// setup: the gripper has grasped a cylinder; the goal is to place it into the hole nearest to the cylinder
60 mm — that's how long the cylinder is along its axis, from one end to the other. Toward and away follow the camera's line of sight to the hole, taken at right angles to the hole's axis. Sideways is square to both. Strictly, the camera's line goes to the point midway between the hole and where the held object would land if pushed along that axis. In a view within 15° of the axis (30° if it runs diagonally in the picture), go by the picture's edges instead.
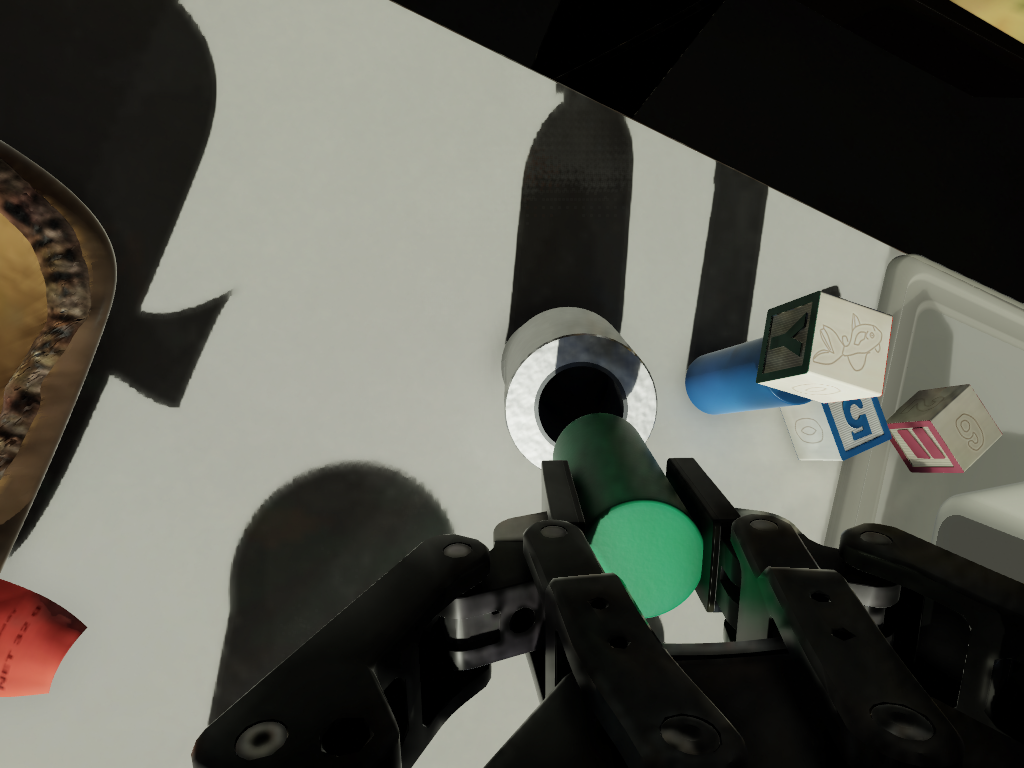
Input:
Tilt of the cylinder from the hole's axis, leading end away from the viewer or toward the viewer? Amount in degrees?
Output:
0.9 deg away
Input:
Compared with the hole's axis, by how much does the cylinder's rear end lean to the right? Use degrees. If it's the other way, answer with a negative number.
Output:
1.1
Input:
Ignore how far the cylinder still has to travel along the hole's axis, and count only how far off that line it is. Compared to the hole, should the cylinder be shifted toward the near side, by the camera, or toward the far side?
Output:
Toward the near side, 7.4 mm.
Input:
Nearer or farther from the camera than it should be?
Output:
farther
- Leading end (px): [598, 457]
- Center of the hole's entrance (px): [581, 409]
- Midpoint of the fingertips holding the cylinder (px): [614, 496]
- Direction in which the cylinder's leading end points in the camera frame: [-0.02, -0.25, 0.97]
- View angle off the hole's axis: 18.9 deg
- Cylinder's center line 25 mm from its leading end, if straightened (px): [611, 492]
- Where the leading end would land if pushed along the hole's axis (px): [588, 427]
